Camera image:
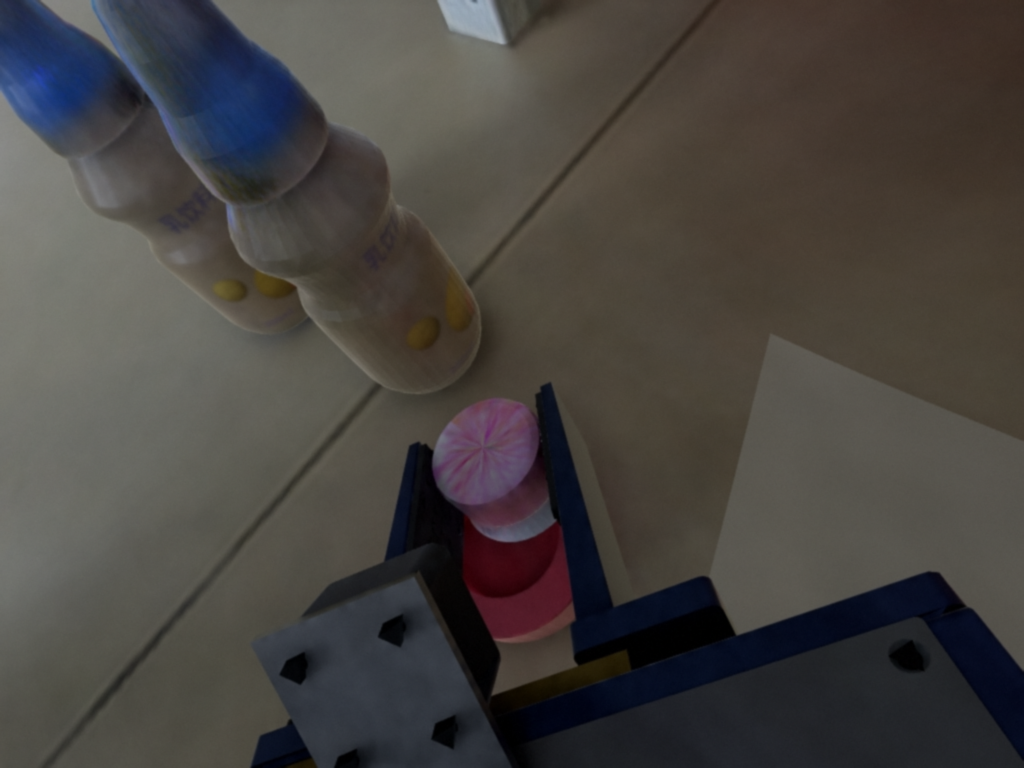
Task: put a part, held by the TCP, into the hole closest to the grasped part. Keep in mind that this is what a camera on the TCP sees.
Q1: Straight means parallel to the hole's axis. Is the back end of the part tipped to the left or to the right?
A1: left
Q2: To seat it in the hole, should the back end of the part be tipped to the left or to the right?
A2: right
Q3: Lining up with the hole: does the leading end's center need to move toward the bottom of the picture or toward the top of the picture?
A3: Down
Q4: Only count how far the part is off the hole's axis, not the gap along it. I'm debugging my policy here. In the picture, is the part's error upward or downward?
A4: Upward
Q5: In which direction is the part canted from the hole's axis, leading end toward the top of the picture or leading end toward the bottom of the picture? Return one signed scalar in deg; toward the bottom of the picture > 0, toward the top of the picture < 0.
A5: 8
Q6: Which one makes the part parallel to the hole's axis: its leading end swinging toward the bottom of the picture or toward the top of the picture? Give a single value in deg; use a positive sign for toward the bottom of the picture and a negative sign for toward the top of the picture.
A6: -8
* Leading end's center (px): (518, 483)
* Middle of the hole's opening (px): (499, 533)
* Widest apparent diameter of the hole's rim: 125 px
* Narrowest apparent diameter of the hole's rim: 113 px
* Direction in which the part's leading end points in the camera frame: [0.41, 0.53, 0.75]
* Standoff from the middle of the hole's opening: 17 mm
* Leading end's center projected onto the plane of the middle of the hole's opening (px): (533, 497)
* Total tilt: 10 degrees
